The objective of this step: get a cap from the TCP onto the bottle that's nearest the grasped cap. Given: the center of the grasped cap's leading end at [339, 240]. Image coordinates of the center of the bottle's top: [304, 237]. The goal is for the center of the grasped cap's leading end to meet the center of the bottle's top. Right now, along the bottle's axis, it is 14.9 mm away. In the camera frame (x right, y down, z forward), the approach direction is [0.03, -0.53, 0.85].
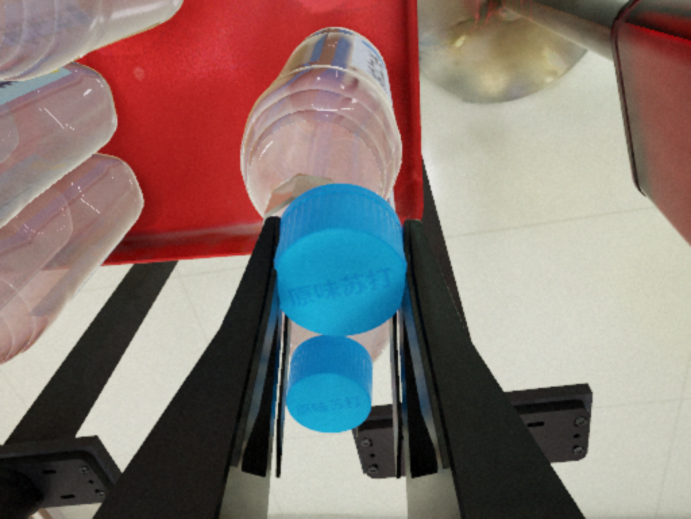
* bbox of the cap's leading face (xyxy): [276, 183, 402, 289]
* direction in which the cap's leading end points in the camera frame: [-0.02, -0.57, 0.82]
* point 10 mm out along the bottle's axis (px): [300, 255]
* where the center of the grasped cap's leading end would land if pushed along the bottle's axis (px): [341, 213]
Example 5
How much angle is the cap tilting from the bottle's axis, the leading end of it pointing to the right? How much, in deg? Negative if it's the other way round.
-3
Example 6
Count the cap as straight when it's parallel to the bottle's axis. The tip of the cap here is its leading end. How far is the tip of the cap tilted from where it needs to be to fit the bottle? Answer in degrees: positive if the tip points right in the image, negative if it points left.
-3°
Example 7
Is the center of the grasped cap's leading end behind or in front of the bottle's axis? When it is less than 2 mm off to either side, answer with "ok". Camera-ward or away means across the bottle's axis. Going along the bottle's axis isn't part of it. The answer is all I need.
in front
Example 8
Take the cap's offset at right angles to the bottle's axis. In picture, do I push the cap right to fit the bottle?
No
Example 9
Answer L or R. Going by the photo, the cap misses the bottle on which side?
R
